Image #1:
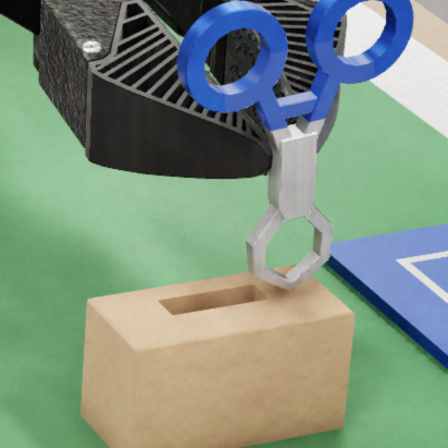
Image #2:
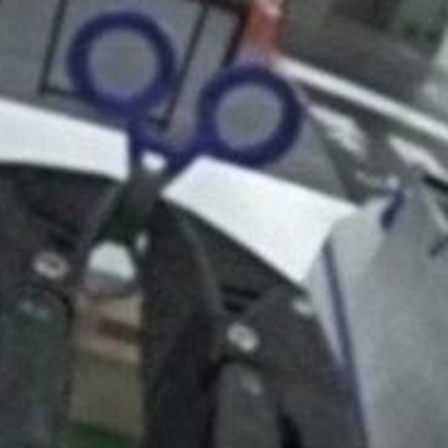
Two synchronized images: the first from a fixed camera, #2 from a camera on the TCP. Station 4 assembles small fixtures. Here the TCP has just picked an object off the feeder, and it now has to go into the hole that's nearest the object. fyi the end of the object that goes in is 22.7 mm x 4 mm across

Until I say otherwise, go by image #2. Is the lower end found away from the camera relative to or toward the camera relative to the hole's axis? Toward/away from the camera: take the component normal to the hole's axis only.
Away
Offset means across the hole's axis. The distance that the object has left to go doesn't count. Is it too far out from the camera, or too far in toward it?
Too far out from the camera, 4 mm.
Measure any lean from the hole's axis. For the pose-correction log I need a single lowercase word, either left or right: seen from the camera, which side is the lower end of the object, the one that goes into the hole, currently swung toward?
left
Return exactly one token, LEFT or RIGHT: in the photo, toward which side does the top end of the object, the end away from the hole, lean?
RIGHT
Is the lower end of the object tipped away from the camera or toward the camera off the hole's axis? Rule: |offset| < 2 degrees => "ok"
Toward
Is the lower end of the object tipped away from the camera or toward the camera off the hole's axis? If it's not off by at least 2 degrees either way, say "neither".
Toward
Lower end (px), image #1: (288, 287)
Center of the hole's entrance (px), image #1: (213, 299)
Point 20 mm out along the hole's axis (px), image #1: (219, 227)
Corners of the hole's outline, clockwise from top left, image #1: (157, 300), (254, 284), (269, 299), (172, 315)
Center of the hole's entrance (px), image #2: (142, 337)
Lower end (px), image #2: (92, 298)
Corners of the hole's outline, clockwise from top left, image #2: (100, 315), (186, 339), (185, 359), (96, 335)
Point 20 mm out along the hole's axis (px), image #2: (163, 288)
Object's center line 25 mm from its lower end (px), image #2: (122, 232)
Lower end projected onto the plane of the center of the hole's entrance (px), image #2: (89, 307)
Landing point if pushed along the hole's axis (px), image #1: (286, 300)
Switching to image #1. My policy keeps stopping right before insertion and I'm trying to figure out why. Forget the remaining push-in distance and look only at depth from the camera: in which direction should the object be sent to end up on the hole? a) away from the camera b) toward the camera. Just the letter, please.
b
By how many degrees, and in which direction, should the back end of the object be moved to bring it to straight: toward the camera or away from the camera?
6°, away from the camera
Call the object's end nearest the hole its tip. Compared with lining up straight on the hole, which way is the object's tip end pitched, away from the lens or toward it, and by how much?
Away from the lens, 6°
